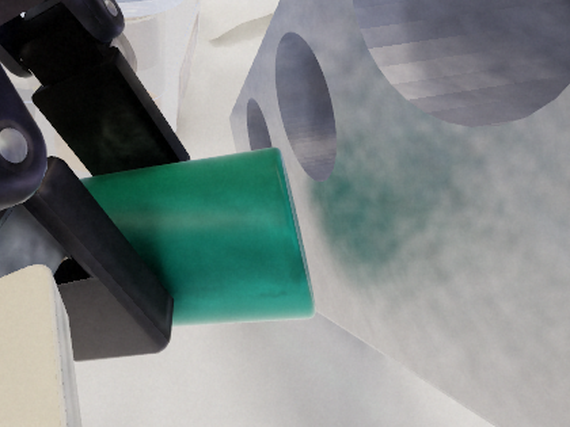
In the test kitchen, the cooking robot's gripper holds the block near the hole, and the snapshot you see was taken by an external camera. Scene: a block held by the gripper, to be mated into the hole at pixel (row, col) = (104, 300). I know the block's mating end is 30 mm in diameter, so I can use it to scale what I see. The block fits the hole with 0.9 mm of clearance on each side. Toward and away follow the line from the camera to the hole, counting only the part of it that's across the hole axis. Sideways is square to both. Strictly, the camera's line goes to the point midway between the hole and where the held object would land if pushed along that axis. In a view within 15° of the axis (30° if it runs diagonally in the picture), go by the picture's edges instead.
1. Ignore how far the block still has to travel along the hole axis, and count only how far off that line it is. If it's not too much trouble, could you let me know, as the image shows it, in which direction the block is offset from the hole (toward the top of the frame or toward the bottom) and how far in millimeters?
Toward the bottom of the frame, 22.5 mm

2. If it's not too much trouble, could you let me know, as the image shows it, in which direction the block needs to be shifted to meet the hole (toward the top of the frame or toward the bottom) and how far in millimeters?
Toward the top of the frame, 22.5 mm

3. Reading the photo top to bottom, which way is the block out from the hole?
Toward the bottom

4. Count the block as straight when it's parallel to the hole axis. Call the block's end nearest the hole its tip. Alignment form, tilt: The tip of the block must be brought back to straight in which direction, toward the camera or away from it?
The tip must be brought back 17° away from the camera.

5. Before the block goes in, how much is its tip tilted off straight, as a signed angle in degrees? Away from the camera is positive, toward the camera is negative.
-17°

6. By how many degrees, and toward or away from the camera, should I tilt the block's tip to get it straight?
17 degrees, away from the camera.
